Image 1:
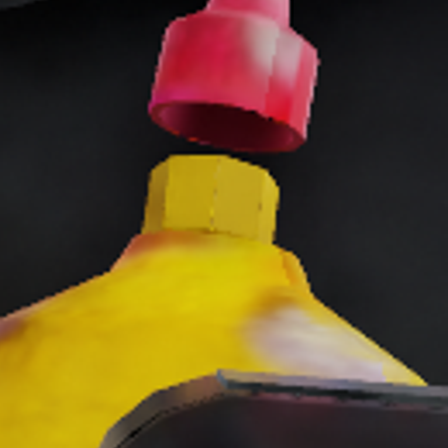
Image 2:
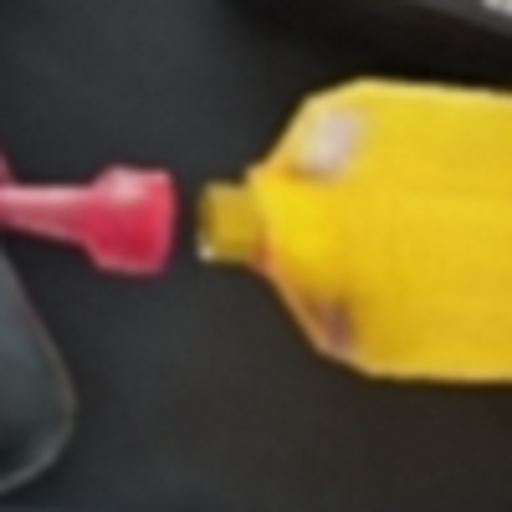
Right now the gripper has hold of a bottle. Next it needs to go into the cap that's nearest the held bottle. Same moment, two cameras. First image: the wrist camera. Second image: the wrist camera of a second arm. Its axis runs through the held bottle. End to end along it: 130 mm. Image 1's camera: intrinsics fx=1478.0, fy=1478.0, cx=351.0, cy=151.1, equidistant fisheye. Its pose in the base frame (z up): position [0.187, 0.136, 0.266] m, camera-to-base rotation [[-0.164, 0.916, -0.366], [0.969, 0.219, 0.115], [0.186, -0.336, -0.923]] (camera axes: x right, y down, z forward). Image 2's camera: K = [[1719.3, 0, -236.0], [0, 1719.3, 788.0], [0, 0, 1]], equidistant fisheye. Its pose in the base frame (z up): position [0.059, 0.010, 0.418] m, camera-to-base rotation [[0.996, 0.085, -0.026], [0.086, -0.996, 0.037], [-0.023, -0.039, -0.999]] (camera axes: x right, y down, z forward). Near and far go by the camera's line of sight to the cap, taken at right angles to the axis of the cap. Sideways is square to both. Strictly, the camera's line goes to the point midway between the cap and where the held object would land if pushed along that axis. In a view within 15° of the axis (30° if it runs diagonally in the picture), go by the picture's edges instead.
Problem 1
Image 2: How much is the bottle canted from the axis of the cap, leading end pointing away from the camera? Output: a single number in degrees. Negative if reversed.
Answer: 5
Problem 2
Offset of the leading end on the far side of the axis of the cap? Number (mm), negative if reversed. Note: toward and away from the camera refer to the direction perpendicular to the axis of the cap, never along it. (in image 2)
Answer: -5
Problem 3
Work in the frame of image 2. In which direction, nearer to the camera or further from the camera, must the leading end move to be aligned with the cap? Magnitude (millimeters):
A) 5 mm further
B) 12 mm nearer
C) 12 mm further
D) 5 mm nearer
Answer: A
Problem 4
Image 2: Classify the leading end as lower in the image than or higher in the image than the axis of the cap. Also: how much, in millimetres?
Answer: 2 mm higher
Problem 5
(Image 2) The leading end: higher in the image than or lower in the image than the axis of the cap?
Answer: Higher
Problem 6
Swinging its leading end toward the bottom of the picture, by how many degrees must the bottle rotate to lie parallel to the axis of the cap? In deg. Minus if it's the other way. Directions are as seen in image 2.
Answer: -7
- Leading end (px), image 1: (215, 179)
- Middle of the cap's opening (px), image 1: (226, 126)
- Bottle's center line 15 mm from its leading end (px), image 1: (200, 298)
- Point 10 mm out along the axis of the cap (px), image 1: (209, 202)
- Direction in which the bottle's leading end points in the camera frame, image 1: [0.08, -0.91, 0.40]
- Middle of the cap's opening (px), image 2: (158, 224)
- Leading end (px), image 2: (206, 221)
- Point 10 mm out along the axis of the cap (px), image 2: (205, 231)
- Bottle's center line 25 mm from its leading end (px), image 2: (327, 227)
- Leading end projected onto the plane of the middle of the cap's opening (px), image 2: (166, 215)
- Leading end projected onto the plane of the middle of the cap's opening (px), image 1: (229, 113)
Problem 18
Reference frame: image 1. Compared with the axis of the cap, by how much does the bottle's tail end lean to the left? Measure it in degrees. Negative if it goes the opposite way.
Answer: -4
